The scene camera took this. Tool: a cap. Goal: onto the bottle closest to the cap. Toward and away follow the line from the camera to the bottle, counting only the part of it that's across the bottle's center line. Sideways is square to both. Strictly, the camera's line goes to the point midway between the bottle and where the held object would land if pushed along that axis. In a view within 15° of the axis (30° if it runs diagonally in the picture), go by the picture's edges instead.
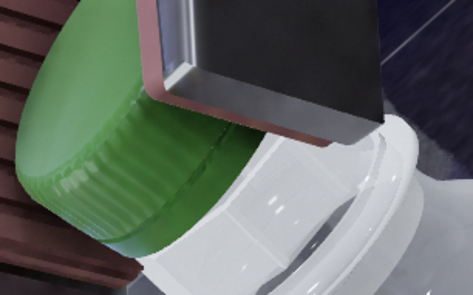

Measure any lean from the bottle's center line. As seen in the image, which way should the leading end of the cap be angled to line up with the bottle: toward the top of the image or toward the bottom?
bottom

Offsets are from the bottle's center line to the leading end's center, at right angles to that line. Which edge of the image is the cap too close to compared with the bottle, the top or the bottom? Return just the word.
top

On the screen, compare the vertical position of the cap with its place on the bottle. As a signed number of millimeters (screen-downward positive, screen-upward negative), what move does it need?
+2.7 mm

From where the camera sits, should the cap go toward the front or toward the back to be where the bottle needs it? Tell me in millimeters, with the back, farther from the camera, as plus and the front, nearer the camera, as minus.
+5.7 mm

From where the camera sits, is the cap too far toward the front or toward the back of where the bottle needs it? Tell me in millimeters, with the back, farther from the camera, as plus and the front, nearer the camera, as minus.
-5.7 mm

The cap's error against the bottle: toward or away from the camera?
Toward
